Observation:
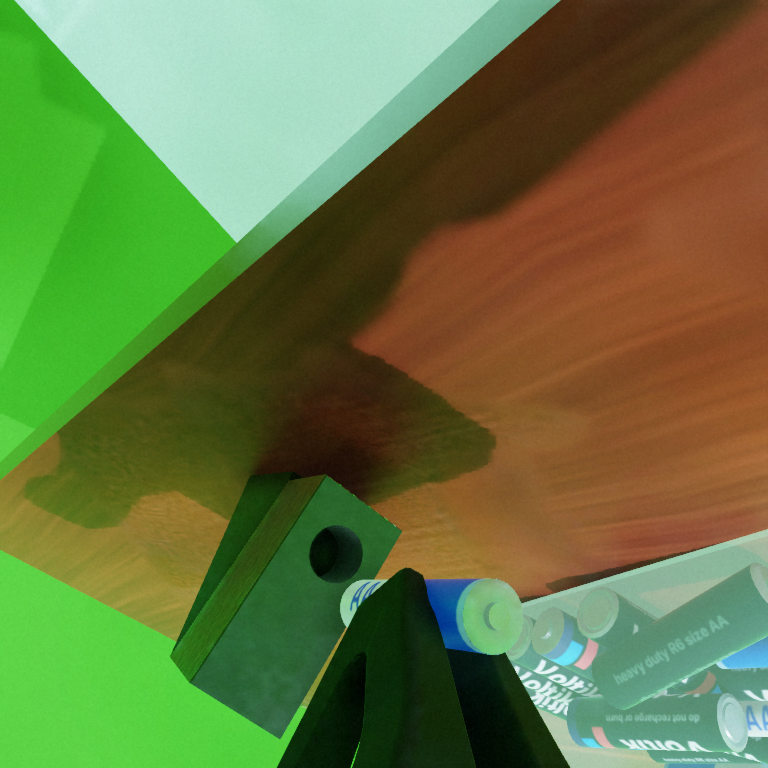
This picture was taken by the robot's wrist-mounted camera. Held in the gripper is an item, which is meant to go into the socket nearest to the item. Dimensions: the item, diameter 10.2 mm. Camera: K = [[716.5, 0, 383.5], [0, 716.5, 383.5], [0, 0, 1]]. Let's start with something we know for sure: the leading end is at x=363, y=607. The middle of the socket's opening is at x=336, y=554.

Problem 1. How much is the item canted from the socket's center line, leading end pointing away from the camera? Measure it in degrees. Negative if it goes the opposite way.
-2
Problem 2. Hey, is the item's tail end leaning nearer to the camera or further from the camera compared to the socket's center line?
further
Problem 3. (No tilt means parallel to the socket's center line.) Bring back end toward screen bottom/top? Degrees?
Toward screen bottom, 5°
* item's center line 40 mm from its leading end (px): x=478, y=615
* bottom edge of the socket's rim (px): x=330, y=583
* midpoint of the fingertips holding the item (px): x=418, y=603
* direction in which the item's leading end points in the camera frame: [-0.44, 0.24, 0.86]
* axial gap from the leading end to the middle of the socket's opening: 22 mm
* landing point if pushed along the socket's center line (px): x=326, y=596
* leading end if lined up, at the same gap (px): x=374, y=559
